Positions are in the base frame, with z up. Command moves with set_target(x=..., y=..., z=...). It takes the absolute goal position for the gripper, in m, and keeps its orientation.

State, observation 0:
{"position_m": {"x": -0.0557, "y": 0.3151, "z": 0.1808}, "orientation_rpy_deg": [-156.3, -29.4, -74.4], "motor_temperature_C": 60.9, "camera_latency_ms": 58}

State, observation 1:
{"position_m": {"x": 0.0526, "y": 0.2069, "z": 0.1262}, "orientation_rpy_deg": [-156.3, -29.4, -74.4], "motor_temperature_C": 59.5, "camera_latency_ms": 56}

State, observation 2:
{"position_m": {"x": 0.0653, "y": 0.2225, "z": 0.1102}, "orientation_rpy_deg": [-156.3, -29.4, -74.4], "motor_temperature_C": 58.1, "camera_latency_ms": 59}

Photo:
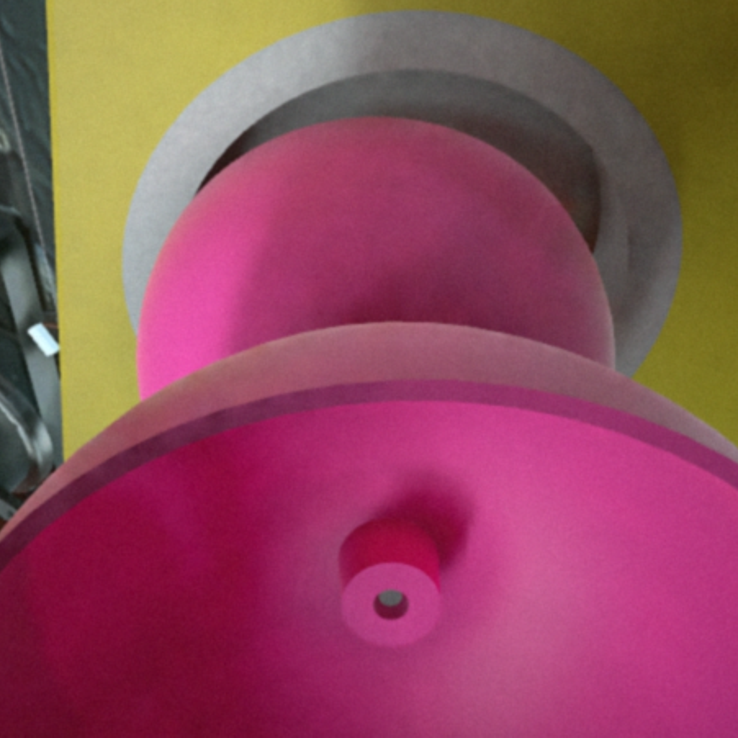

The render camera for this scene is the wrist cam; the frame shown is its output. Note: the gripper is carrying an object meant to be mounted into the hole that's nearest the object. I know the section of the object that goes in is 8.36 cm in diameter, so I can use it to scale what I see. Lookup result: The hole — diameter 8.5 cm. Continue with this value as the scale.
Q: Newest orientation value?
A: [-156.3, -29.4, -74.4]
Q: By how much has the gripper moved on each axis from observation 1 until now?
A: {"x": 0.0127, "y": 0.0156, "z": -0.0160}
